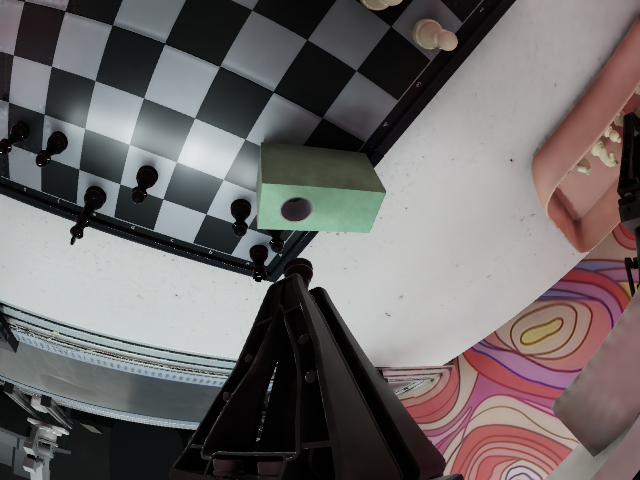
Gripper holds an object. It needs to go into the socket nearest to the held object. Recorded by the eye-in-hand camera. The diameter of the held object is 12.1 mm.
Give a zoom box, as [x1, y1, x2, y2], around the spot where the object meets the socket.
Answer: [220, 180, 330, 290]
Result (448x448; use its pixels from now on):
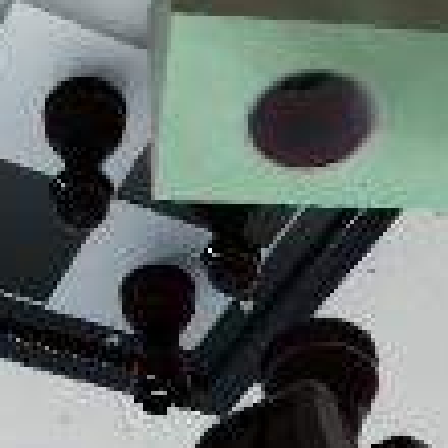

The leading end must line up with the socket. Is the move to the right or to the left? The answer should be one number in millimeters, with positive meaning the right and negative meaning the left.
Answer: 3.3

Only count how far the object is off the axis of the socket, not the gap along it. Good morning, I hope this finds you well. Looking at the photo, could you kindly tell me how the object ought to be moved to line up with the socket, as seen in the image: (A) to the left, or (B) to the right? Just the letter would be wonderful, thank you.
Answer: B

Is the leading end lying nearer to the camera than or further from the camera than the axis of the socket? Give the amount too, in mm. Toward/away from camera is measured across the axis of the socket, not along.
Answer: 9.6 mm further

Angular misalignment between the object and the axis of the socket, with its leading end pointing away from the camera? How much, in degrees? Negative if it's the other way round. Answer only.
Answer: 1
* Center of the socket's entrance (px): (310,122)
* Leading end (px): (315,355)
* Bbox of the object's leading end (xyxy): [254, 314, 375, 394]
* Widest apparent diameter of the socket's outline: 124 px
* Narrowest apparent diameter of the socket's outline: 94 px
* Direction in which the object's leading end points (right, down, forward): [-0.19, -0.69, 0.70]
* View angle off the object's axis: 50 degrees
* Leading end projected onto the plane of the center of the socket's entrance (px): (290,191)
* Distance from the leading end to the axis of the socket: 10.1 mm
